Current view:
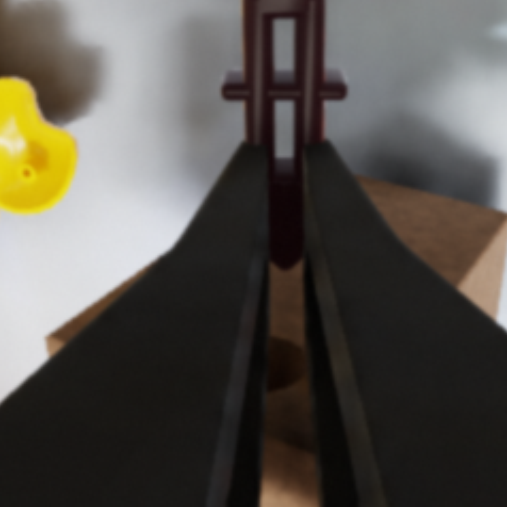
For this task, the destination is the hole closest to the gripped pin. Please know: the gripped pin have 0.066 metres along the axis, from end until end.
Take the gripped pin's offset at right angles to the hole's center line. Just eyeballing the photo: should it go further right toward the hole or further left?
It should go further left.
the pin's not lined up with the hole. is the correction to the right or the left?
to the left
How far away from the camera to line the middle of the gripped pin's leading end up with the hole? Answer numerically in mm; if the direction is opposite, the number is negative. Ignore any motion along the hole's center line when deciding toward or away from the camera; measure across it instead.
-2.7
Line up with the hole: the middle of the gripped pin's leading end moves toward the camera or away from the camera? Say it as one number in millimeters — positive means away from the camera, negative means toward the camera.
-2.7
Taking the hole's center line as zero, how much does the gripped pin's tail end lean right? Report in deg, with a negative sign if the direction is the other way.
-1
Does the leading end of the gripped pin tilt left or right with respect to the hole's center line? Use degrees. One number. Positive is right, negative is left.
1
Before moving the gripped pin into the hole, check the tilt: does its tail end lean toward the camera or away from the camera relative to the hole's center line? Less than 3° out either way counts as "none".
none
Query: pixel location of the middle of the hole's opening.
(264, 362)
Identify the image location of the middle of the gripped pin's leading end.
(285, 266)
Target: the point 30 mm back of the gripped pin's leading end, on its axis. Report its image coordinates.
(284, 61)
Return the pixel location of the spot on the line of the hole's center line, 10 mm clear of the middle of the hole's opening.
(264, 307)
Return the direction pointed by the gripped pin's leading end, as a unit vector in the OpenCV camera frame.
[0.00, 0.94, 0.35]
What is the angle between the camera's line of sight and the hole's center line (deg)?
51°
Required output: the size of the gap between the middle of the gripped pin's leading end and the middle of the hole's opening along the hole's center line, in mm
15.1 mm
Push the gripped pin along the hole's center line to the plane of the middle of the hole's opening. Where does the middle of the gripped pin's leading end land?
(284, 351)
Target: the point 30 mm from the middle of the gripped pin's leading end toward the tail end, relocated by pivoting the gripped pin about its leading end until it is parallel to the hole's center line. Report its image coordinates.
(286, 61)
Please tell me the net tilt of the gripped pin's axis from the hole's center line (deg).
1°
